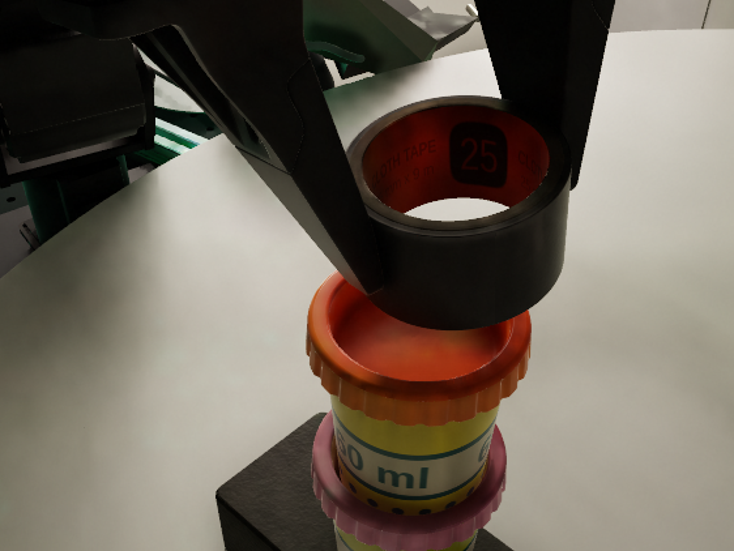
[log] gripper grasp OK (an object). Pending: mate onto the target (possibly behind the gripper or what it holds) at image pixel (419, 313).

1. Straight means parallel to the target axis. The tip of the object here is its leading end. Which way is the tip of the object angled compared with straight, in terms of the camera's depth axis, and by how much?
Away from the camera, 5°

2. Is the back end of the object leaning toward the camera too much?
Yes

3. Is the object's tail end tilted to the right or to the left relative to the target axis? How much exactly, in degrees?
6° left

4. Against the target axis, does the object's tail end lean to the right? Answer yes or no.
no

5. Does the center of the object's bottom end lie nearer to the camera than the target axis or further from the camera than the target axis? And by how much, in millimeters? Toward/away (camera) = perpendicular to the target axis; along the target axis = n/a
7.3 mm further

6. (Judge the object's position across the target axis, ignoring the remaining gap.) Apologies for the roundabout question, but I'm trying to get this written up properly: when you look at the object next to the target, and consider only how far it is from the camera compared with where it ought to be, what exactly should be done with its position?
Move it closer to the camera

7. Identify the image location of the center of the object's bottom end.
(457, 253)

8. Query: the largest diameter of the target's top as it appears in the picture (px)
224

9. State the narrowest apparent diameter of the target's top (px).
150

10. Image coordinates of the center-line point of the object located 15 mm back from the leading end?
(455, 200)

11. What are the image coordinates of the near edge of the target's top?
(411, 395)

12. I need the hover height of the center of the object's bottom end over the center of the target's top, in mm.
11.7

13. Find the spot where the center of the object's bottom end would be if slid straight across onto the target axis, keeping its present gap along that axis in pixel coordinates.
(421, 272)

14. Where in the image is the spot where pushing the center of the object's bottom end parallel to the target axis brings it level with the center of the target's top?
(453, 294)

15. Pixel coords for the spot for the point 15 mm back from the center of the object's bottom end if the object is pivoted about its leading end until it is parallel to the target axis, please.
(462, 196)
